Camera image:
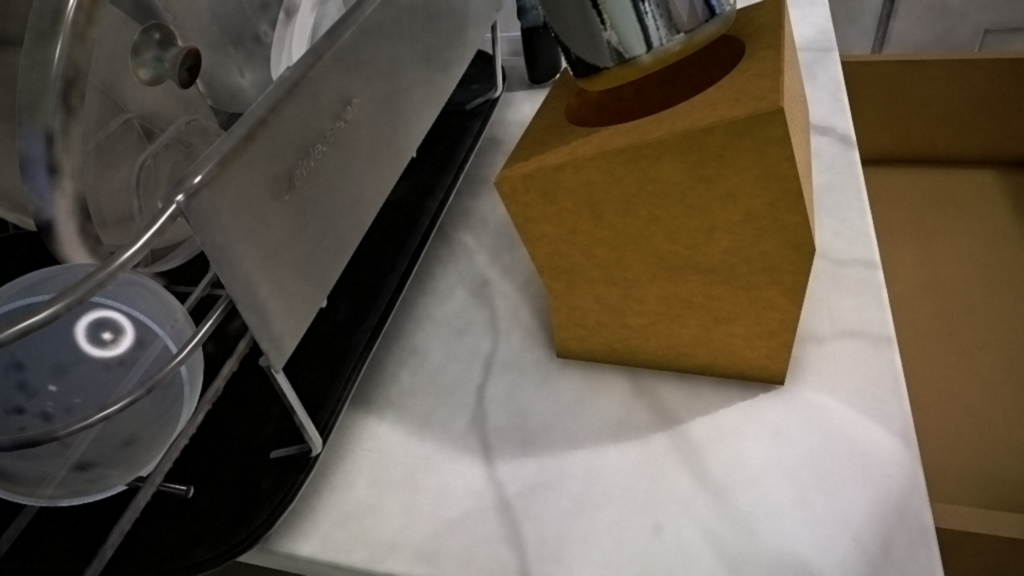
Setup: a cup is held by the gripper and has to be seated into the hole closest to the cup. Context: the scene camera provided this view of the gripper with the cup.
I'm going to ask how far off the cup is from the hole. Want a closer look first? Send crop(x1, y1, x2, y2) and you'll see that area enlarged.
crop(510, 0, 920, 410)
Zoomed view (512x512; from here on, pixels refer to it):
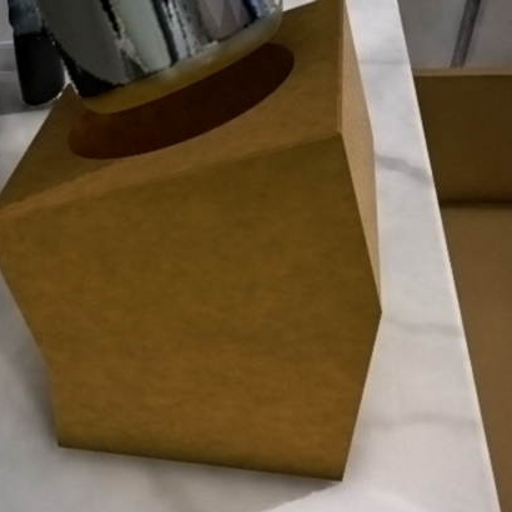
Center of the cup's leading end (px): (184, 72)
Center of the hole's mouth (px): (175, 98)
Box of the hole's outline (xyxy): [67, 42, 294, 159]
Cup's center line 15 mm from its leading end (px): (164, 19)
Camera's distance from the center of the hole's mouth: 24.9 cm
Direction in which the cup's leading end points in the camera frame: [0.43, 0.83, 0.35]
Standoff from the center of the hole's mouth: 5 mm
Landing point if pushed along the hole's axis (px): (189, 90)
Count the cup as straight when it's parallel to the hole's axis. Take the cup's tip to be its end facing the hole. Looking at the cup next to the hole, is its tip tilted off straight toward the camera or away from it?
Its tip is tilted off toward the camera.
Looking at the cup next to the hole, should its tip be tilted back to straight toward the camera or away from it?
Its tip should be tilted back away from the camera.
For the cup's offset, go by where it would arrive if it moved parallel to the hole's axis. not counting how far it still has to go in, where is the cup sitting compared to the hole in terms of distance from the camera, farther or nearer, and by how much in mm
farther, 2 mm
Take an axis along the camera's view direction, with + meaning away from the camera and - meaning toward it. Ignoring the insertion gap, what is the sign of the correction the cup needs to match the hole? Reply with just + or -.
-
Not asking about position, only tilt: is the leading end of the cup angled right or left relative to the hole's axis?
Right
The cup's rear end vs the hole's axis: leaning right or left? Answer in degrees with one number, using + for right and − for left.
-3
